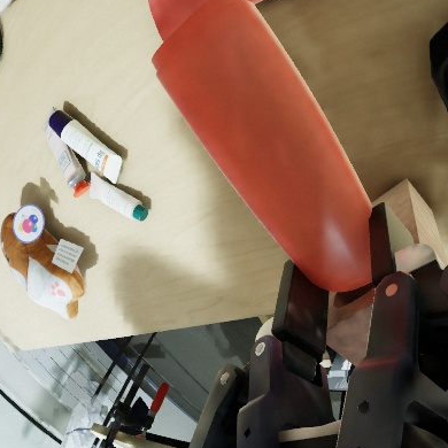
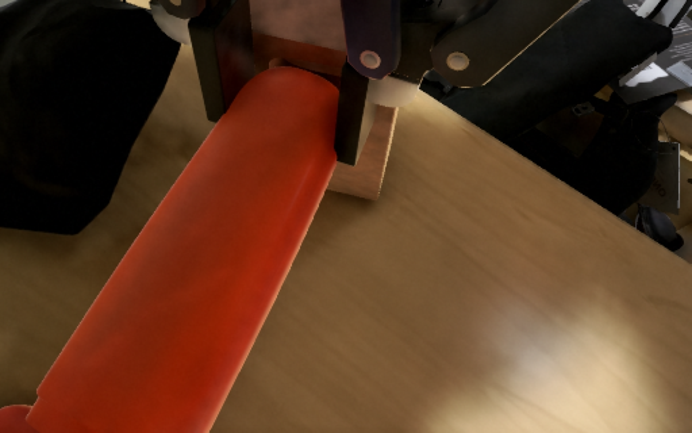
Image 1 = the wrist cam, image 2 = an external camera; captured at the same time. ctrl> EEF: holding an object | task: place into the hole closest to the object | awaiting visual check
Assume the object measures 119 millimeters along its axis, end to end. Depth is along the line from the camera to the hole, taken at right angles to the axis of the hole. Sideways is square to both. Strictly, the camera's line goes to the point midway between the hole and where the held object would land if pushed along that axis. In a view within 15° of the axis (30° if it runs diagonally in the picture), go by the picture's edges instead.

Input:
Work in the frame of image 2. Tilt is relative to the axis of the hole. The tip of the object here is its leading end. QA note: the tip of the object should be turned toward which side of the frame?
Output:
Left
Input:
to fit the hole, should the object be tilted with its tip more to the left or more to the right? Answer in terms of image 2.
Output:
left
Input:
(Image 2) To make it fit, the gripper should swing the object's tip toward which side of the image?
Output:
Left
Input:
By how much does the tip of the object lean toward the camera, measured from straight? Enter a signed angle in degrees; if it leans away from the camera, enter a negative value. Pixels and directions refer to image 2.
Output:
6°
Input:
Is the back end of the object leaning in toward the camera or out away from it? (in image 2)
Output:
away
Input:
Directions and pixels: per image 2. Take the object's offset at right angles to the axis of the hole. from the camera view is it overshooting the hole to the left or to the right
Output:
to the left
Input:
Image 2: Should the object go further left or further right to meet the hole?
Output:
right
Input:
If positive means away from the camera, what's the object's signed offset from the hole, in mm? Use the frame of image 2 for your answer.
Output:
-3 mm
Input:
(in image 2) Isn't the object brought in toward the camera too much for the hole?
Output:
Yes
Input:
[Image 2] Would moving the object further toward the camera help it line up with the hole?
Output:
No
